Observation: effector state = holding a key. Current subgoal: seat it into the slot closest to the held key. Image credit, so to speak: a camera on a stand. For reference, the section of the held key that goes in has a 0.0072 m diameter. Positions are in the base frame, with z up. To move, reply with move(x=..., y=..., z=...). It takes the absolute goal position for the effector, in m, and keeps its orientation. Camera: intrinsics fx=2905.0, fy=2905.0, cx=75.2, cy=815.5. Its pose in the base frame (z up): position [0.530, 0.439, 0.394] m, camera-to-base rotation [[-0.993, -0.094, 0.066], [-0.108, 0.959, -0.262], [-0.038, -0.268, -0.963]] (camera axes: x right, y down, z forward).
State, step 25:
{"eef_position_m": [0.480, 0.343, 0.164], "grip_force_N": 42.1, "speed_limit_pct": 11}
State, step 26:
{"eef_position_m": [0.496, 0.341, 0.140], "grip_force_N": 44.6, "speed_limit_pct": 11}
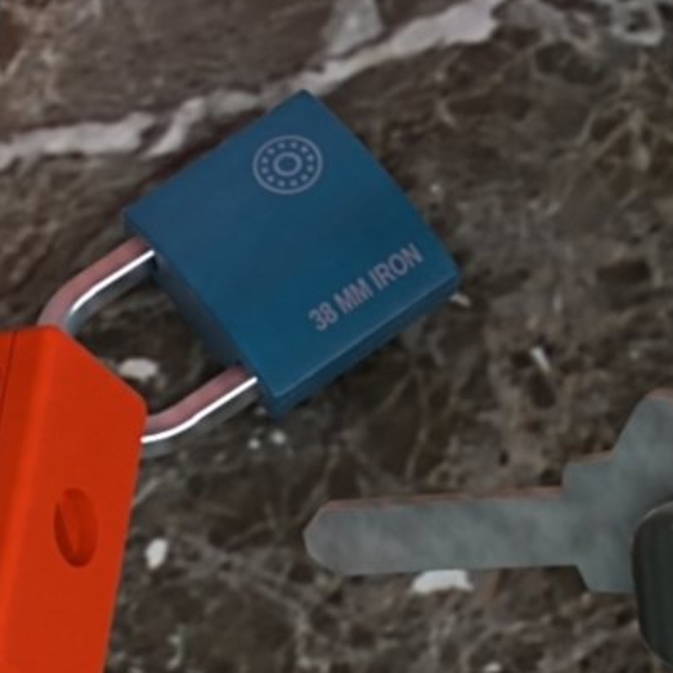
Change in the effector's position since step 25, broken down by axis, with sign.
[0.016, -0.002, -0.024]

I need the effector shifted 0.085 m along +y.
move(x=0.496, y=0.426, z=0.140)
